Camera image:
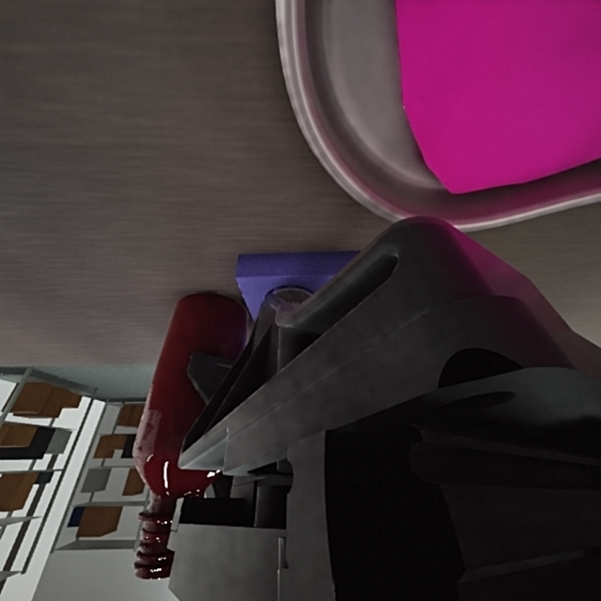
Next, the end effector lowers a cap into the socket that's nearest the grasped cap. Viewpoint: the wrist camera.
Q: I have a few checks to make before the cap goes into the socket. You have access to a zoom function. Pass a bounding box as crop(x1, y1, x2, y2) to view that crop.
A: crop(240, 260, 340, 360)
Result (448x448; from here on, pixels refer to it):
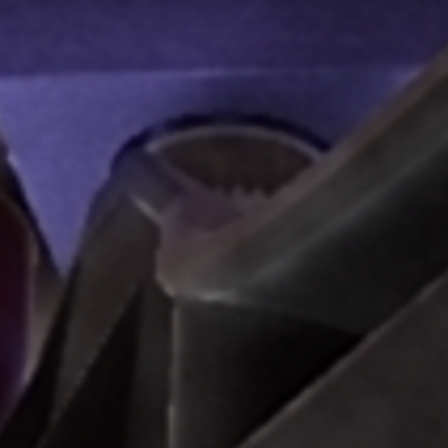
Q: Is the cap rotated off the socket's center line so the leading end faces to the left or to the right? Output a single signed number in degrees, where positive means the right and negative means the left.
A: -1
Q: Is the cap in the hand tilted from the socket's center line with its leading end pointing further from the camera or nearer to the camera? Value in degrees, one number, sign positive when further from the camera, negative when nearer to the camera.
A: 8
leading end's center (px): (227, 202)
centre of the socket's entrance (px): (227, 178)
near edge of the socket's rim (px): (228, 111)
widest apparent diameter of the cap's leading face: 233 px
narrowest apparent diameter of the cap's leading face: 146 px
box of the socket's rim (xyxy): [111, 111, 344, 235]
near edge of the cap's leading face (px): (227, 122)
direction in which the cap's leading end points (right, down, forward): [-0.04, -0.77, 0.64]
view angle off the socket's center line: 58°
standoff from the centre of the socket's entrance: 3.9 mm
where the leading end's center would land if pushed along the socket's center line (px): (227, 176)
